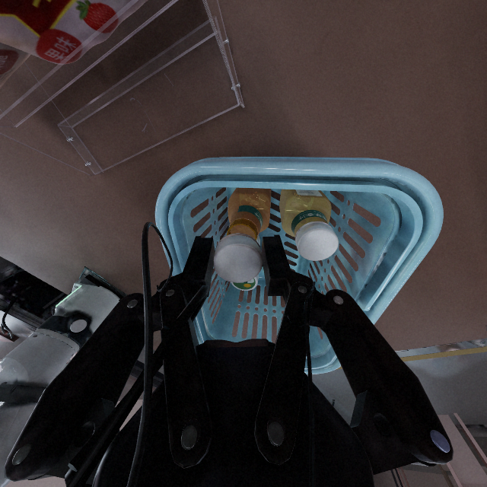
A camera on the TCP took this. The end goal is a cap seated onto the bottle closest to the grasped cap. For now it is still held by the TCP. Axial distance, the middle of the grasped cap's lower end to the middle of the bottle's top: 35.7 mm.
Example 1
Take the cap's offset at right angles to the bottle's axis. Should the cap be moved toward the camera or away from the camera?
away from the camera
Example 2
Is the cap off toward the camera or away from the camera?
toward the camera
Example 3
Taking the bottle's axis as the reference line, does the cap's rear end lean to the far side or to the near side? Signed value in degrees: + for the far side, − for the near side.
-4
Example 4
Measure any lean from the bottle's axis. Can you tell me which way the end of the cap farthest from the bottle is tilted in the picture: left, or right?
Right
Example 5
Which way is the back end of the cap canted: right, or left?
It's canted right.
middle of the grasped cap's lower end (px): (238, 253)
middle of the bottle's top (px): (241, 237)
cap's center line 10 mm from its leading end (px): (238, 260)
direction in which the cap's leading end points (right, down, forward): [-0.02, -0.52, 0.86]
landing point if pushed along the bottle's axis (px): (244, 233)
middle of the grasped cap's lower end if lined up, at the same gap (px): (235, 258)
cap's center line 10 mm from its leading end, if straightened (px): (236, 260)
